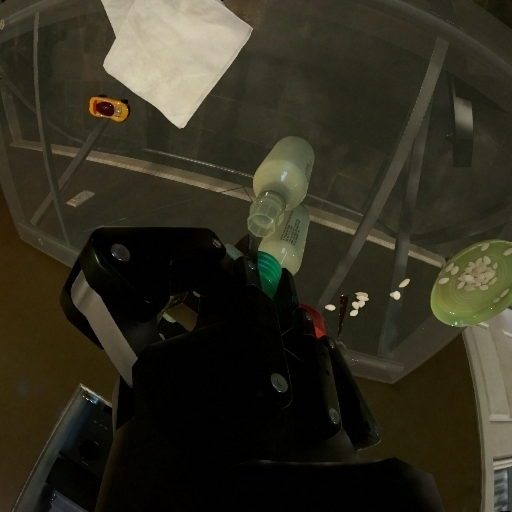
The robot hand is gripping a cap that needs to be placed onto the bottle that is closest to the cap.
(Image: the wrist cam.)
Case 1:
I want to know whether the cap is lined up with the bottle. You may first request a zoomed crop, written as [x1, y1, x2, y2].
[210, 180, 340, 310]
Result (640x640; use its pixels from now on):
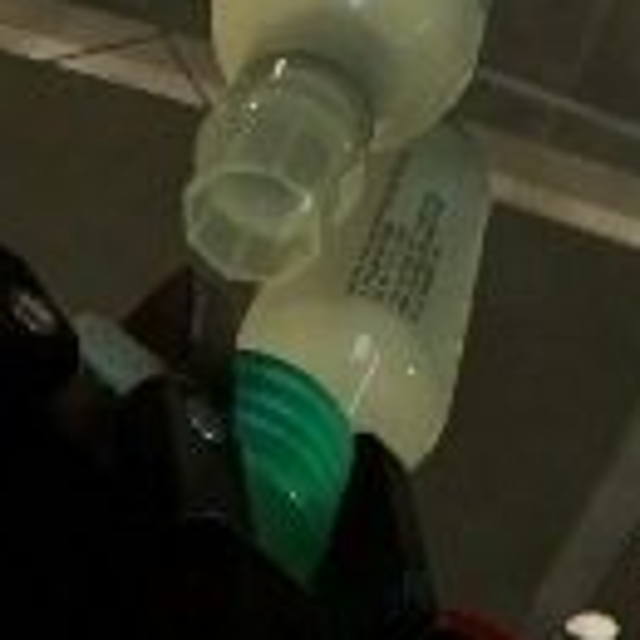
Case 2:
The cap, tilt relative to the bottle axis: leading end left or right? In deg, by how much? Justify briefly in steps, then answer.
Leading end at (248, 428)
10 mm back along its center line: (226, 486)
If it were straight, that would be at (226, 486)
The difference has a component of 0.1 px right
At about 8.84 px/mm, that's 0.1 / 8.84 = 0.0 mm
Its tail end leans asin(0.0 / 10) = 0° that way
Answer: 0°
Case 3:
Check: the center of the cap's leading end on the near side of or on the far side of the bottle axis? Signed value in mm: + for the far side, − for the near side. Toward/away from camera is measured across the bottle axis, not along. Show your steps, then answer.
Leading end at (248, 428), bottle at (252, 224)
Gap along the axis ≈ 31.7 mm
Pushed straight on, it lands at (305, 278)
Its miss has a component of 28.7 px to the far side
Scale that way ≈ 5.93 px/mm
Offset = 28.7 / 5.93 = 4.8 mm
Answer: +4.8
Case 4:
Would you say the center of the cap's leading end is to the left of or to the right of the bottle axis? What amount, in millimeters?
9.5 mm right
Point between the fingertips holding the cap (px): (244, 416)
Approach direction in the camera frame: [0.26, -0.62, 0.74]
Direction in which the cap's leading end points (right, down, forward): [0.26, -0.62, 0.74]
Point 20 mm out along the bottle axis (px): (212, 310)
